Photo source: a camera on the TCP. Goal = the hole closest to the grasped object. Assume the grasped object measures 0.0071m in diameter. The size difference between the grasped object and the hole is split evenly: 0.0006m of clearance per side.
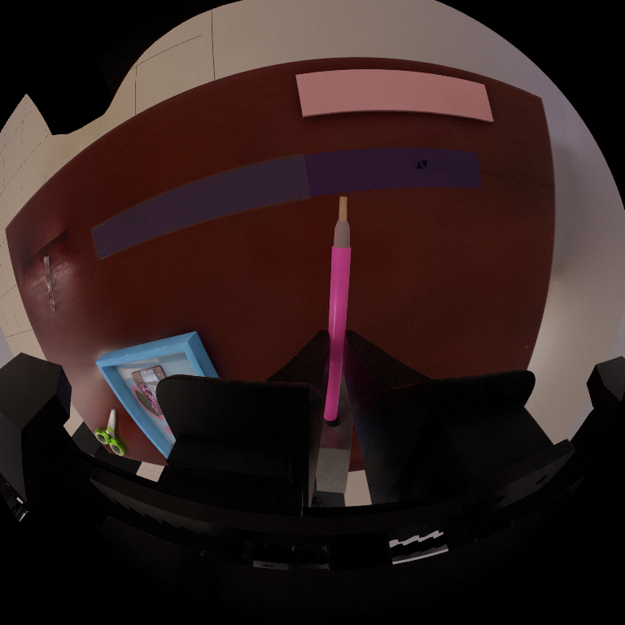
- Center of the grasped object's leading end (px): [330, 416]
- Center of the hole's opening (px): [333, 421]
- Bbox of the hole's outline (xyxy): [325, 415, 341, 427]
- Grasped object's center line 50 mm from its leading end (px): [336, 337]
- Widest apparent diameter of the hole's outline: 15 px
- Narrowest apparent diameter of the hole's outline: 11 px
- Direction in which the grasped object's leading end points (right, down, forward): [-0.02, 0.91, 0.41]
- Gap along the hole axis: 2.1 mm
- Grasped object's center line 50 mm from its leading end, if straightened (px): [330, 337]
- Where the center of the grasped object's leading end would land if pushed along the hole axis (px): [330, 418]

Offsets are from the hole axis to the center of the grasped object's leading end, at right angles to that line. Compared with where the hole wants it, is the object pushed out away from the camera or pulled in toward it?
Pushed out

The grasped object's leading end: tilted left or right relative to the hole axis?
Left

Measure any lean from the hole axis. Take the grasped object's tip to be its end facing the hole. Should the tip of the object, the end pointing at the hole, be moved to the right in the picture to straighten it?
Yes

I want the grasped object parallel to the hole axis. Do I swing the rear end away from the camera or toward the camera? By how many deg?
Away, 1°
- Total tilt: 3°
